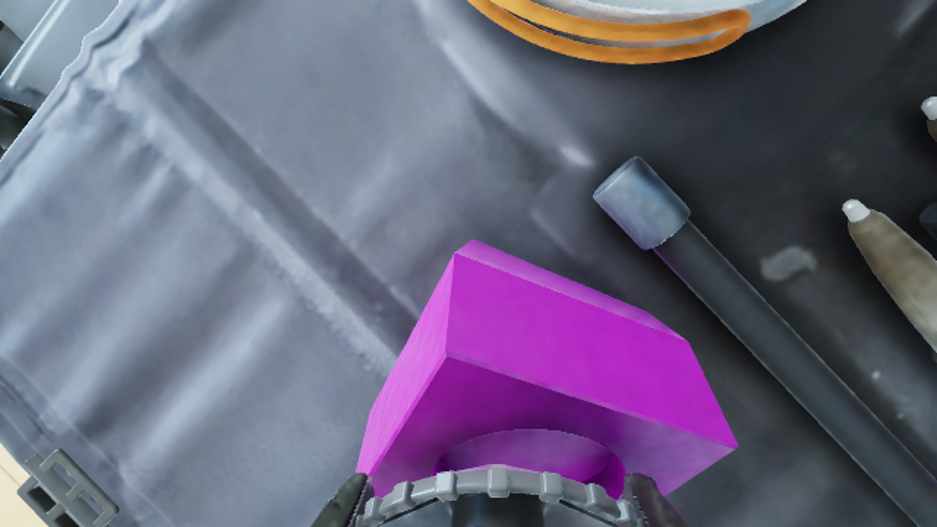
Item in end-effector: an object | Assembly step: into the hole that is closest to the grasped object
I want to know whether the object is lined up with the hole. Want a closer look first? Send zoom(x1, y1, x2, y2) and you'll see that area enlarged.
zoom(280, 47, 760, 527)
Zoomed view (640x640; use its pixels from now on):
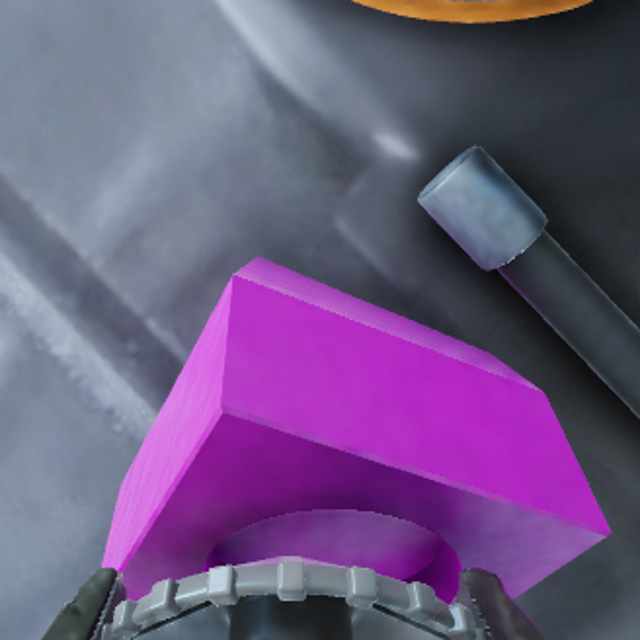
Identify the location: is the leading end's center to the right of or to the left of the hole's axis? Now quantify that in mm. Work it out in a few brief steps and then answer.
Leading end at (289, 573), hole at (330, 584)
Gap along the axis ≈ 3.1 mm
Pushed straight in, it lands at (289, 554)
Its miss has a component of 39.7 px to the left
Scale that way ≈ 6.05 px/mm
Offset = 39.7 / 6.05 = 6.6 mm
Answer: left, 6.6 mm
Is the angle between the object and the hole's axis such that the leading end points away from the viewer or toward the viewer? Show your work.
If it were straight, the object would be seen about 62° from end-on
It's seen about 64° from end-on
Its back end leans 64 - 62 = 2° away from the viewer, so its leading end points toward the viewer
Answer: toward
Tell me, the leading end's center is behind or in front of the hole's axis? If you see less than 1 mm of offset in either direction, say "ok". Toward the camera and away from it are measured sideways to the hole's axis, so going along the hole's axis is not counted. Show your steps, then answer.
Leading end at (289, 573), hole at (330, 584)
Gap along the axis ≈ 3.1 mm
Pushed straight in, it lands at (289, 554)
Its miss has a component of 30.1 px toward the viewer
Scale that way ≈ 3.16 px/mm
Offset = 30.1 / 3.16 = 9.5 mm
Answer: in front
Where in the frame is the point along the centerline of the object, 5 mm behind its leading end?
(290, 606)
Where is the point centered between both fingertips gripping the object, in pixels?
(289, 596)
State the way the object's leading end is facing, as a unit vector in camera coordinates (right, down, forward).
[0.03, -0.63, 0.78]
